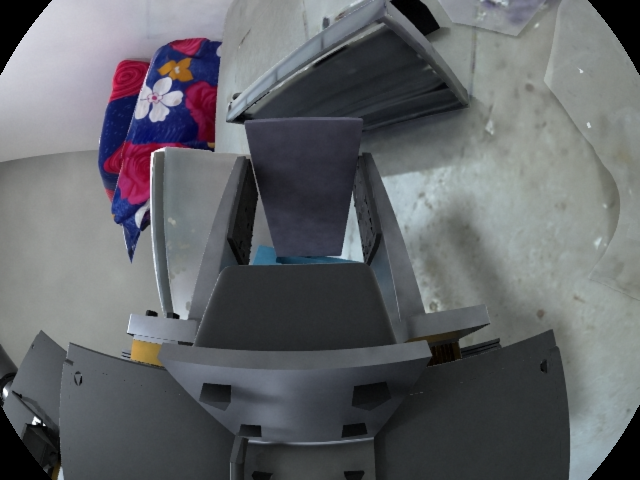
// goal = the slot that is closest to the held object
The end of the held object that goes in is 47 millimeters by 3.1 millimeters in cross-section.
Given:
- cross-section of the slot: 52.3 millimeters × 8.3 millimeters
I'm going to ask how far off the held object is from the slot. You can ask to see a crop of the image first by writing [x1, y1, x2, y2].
[190, 90, 430, 330]
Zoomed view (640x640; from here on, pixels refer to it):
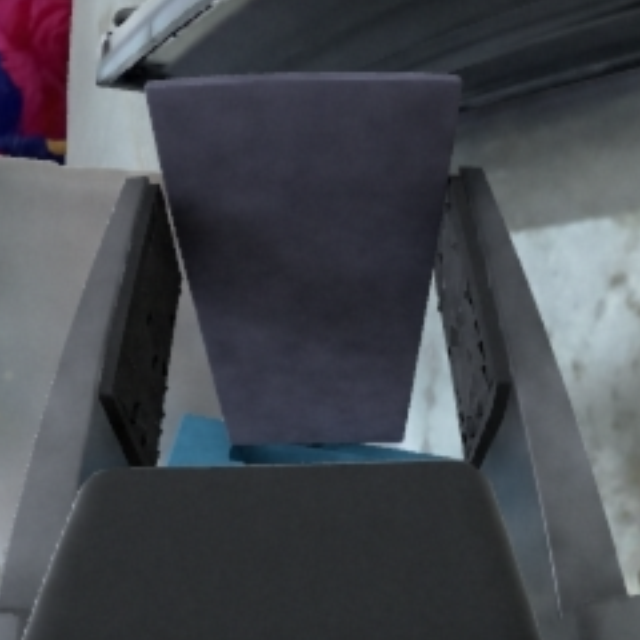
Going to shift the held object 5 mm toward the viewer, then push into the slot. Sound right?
Not yet. Twist the held object 11.7° clockwise, as seen from its rear end. Then make that move, and push it straight in.
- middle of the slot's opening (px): (323, 462)
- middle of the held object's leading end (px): (316, 440)
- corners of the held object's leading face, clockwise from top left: (231, 437), (402, 434), (402, 443), (230, 446)
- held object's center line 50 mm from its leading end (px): (311, 322)
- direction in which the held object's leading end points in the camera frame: [-0.02, 0.54, 0.84]
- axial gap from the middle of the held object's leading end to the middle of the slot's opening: 3 mm
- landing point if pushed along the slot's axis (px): (316, 446)
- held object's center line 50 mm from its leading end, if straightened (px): (310, 323)
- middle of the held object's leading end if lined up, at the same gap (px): (323, 457)
